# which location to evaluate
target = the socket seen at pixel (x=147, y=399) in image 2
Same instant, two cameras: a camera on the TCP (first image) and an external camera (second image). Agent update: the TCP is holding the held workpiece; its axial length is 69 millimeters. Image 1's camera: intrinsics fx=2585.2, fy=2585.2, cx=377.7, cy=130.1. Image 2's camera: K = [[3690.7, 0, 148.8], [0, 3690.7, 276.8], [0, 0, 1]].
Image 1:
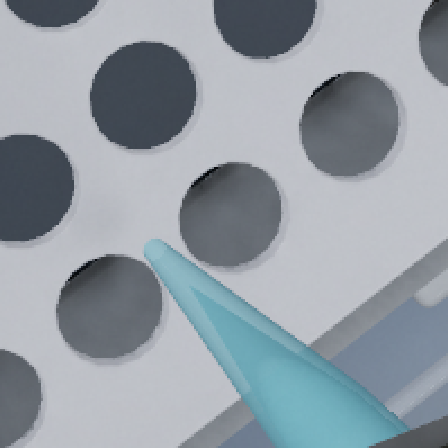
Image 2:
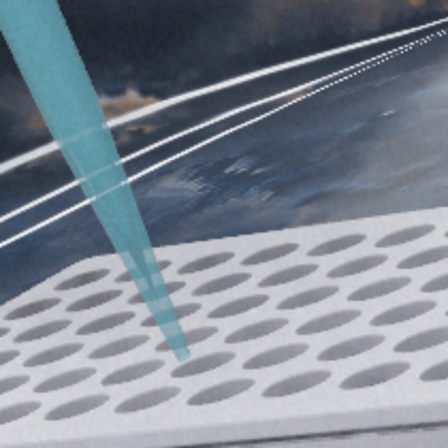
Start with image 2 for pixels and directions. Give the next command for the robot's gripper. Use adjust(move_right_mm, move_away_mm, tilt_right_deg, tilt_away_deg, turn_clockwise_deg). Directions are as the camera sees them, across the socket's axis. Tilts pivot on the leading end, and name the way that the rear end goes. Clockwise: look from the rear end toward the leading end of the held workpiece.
adjust(-5.3, 1.1, 6, 9, 0)
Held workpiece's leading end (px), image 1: (154, 249)
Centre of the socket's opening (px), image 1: (113, 310)
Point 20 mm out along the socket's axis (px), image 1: (172, 383)
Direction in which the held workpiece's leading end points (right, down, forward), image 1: [-0.40, -0.28, 0.87]
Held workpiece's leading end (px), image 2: (184, 358)
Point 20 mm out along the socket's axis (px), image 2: (92, 229)
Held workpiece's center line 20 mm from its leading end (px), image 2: (113, 201)
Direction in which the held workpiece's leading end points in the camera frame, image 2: [0.39, 0.85, 0.35]
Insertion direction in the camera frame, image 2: [0.30, 0.93, 0.20]
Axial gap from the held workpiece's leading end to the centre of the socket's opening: 3.4 mm
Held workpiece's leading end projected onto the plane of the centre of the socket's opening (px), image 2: (193, 386)
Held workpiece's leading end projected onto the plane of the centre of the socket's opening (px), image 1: (144, 239)
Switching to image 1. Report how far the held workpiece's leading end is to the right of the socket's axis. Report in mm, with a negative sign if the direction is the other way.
2.3
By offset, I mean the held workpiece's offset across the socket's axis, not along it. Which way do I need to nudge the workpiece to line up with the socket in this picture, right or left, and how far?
Left, 2.3 mm
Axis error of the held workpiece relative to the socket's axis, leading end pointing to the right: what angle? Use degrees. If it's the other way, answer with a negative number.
-7
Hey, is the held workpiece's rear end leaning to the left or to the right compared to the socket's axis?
Right
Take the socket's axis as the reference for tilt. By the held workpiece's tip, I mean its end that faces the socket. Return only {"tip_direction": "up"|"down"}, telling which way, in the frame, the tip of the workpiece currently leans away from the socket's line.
{"tip_direction": "up"}
